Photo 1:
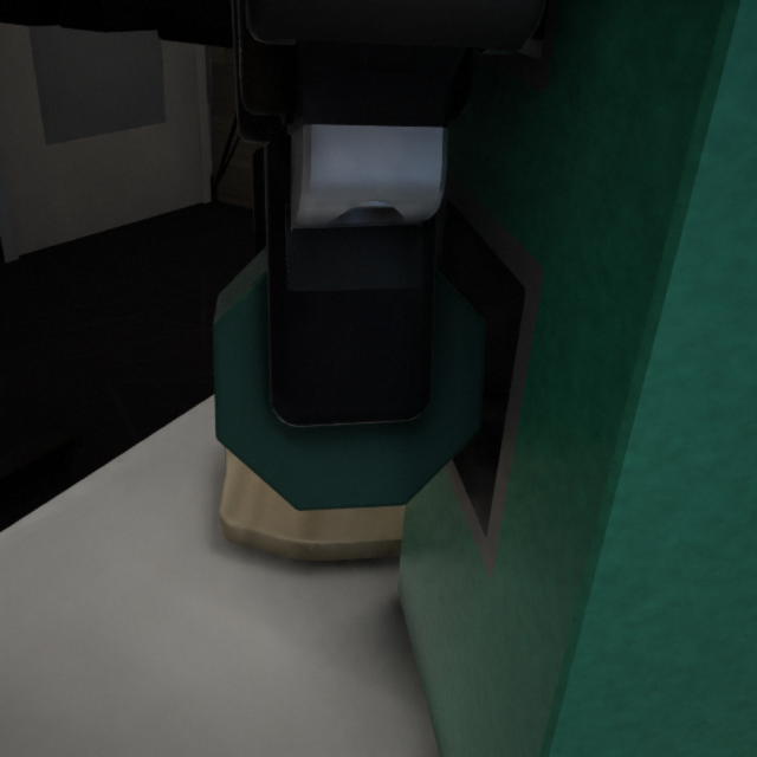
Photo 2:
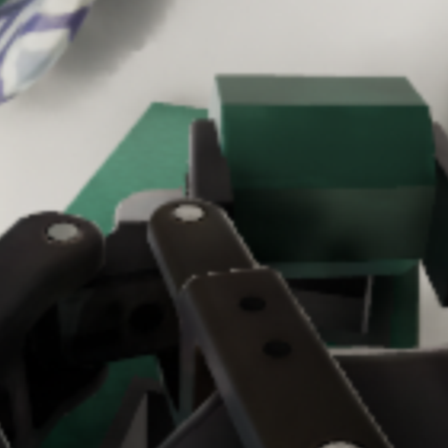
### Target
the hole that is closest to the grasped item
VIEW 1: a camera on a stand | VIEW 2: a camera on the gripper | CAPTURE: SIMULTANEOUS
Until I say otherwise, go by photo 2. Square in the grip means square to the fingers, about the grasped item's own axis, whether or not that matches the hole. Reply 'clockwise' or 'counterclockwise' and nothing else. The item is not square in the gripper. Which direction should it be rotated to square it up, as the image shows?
clockwise
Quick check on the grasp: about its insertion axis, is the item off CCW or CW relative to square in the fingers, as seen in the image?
CCW
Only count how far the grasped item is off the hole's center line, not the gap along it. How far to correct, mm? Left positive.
6 mm
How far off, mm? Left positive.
-6 mm
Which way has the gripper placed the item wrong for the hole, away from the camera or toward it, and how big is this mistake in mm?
Away from the camera, 2 mm.
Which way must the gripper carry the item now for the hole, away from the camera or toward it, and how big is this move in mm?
Toward the camera, 2 mm.
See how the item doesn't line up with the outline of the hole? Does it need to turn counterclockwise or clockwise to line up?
clockwise
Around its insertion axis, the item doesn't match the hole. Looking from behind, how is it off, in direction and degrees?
Counter-clockwise by 17°
